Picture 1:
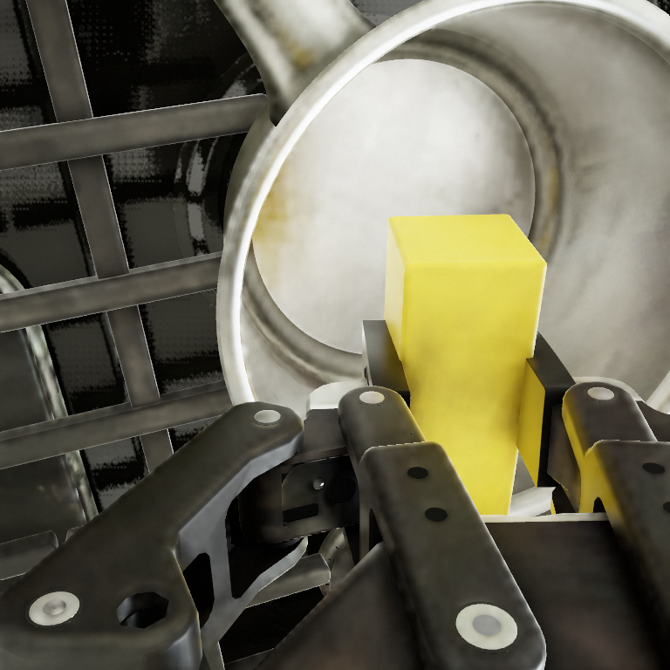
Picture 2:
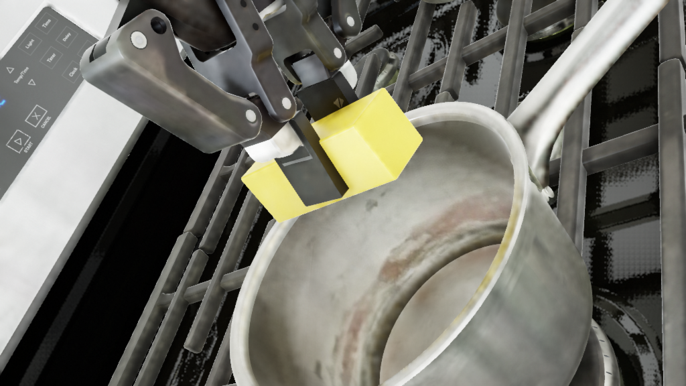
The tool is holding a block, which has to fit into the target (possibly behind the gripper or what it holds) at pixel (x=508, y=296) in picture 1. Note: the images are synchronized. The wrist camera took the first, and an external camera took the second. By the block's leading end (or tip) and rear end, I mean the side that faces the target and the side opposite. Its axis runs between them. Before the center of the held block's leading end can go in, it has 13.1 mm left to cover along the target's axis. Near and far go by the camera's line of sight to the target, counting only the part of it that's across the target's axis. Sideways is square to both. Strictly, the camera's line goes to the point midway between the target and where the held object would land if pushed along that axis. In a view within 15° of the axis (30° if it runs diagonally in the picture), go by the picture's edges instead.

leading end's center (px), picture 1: x=436, y=363
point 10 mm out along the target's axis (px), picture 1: x=527, y=311
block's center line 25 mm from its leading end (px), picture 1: x=457, y=423
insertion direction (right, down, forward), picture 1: [-0.29, -0.43, 0.86]
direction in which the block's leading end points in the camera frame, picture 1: [-0.06, -0.48, 0.87]
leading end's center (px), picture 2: x=347, y=184
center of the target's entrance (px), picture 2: x=364, y=247
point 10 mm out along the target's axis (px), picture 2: x=348, y=233
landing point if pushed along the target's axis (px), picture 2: x=367, y=202
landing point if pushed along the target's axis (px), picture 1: x=416, y=340
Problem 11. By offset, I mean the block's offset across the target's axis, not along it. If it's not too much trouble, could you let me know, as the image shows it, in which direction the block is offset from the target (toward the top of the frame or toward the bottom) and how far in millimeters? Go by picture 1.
Toward the bottom of the frame, 25 mm
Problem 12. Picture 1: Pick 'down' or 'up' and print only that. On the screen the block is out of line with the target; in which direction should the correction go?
up
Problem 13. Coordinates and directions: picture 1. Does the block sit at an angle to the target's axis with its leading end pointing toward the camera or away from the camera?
away
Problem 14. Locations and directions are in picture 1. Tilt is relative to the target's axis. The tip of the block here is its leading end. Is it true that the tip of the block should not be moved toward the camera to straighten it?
No
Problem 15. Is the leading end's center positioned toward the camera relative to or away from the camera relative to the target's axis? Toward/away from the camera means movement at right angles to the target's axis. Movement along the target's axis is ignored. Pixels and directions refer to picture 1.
toward
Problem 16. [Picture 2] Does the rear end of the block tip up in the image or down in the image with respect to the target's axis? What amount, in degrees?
up, 9 degrees
